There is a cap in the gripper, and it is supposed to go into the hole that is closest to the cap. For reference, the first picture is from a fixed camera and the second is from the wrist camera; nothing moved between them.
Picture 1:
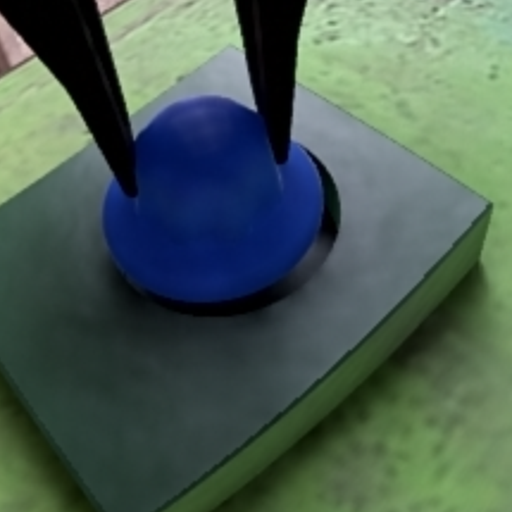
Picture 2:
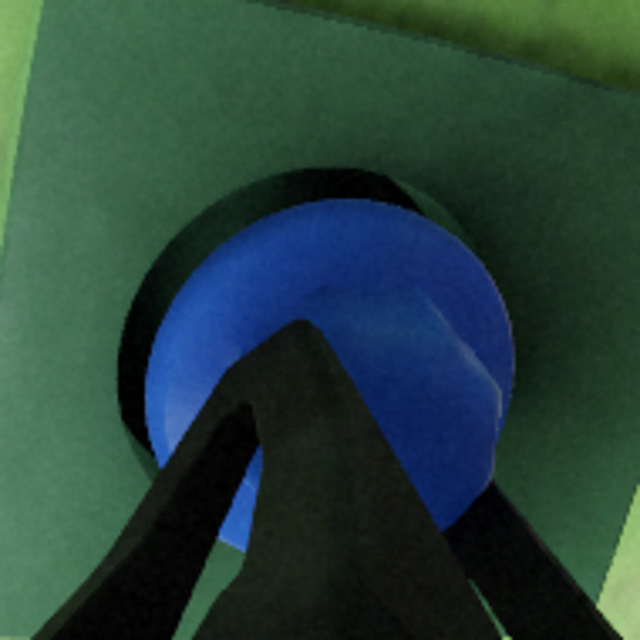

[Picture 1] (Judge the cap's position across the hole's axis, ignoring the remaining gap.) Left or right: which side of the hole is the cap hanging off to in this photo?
left
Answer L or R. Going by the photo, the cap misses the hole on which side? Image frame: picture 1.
L
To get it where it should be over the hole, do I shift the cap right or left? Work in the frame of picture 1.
right
